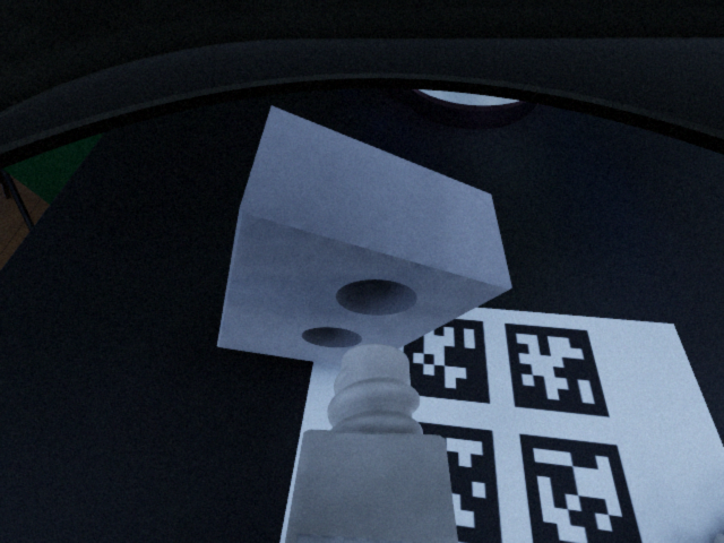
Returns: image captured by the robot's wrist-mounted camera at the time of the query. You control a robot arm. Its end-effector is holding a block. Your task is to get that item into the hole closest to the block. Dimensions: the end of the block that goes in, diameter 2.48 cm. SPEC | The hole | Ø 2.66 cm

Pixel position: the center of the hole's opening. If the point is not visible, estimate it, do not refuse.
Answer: (376, 299)
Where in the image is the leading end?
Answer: (375, 361)
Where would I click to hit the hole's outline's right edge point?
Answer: (416, 300)
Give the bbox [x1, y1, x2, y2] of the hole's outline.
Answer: [336, 279, 416, 315]
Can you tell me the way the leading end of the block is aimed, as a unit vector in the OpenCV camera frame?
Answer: [0.05, -0.70, 0.72]
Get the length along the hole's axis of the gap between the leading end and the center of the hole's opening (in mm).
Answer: 20.1
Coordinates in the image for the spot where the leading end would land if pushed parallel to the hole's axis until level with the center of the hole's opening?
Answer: (376, 300)
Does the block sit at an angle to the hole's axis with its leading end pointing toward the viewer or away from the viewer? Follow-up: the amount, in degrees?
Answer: 15° away
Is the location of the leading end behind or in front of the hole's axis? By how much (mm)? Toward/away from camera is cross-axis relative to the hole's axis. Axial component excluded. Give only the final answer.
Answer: 0.8 mm behind
